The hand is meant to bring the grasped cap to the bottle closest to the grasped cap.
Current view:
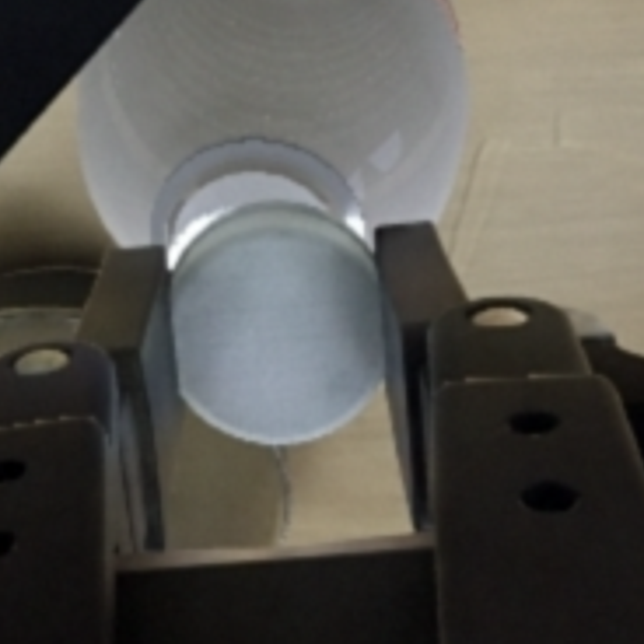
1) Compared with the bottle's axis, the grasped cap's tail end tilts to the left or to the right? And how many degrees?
right, 2 degrees
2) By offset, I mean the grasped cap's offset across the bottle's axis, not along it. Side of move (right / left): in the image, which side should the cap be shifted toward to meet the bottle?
Left
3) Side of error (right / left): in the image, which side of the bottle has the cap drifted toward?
Right
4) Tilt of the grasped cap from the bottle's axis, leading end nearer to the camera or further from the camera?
further
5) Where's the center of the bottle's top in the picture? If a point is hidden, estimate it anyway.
(251, 282)
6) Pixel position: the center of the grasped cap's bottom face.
(276, 310)
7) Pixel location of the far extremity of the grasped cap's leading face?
(266, 413)
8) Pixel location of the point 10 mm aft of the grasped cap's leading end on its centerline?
(277, 337)
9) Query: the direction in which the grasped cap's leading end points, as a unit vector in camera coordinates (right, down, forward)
[-0.02, -0.34, 0.94]
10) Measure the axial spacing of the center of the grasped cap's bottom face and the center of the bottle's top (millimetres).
5.3 mm
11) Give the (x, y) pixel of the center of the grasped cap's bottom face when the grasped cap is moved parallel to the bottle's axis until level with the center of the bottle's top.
(278, 287)
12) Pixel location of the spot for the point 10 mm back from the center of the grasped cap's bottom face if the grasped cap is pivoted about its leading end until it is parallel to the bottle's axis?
(272, 356)
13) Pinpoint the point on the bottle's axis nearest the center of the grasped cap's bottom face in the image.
(248, 304)
